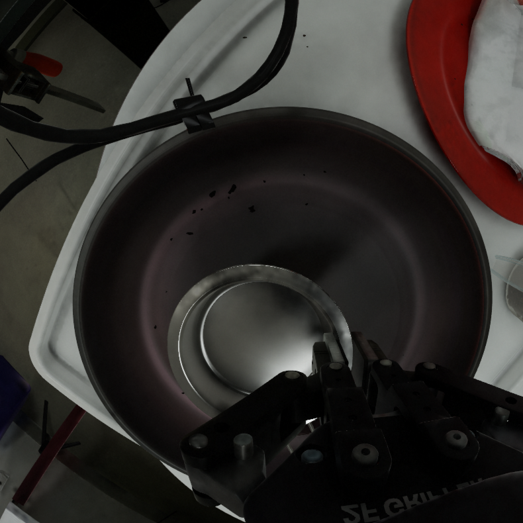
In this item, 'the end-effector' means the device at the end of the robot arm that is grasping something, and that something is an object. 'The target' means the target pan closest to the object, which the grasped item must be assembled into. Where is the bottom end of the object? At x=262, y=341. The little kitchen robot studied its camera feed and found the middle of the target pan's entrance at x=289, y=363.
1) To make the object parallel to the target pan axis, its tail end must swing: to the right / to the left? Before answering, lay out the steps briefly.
Leading end at x=262, y=341
20 mm back along its center line: x=258, y=355
If it were straight, that would be at x=261, y=358
The difference has a component of 3.3 px to the left
At about 1.84 px/mm, that's 3.3 / 1.84 = 1.8 mm
Its tail end leans asin(1.8 / 20) = 5° that way, so its leading end points to the right
Final answer: right
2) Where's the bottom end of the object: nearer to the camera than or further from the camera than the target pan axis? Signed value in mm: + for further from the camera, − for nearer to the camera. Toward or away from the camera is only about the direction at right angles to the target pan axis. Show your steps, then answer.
Leading end at x=262, y=341, target pan at x=289, y=363
Gap along the axis ≈ 6.3 mm
Pushed straight in, it lands at x=262, y=336
Its miss has a component of 27.9 px nearer to the camera
Scale that way ≈ 1.36 px/mm
Offset = 27.9 / 1.36 = 20.5 mm
Final answer: -20.5
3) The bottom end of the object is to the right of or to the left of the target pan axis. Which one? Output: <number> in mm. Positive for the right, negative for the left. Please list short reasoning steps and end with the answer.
Leading end at x=262, y=341, target pan at x=289, y=363
Gap along the axis ≈ 6.3 mm
Pushed straight in, it lands at x=262, y=336
Its miss has a component of 25.6 px to the left
Scale that way ≈ 1.58 px/mm
Offset = 25.6 / 1.58 = 16.2 mm
Final answer: -16.2
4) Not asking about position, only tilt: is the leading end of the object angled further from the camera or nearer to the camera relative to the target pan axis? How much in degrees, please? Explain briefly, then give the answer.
Leading end at x=262, y=341
20 mm back along its center line: x=258, y=355
If it were straight, that would be at x=261, y=358
The difference has a component of 2.6 px nearer to the camera
At about 1.57 px/mm, that's 2.6 / 1.57 = 1.7 mm
Its tail end leans asin(1.7 / 20) = 5° that way, so its leading end points further from the camera
Final answer: further, 5°
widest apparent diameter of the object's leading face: 134 px
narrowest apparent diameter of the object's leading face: 121 px
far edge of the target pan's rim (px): x=291, y=492
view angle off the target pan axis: 33°
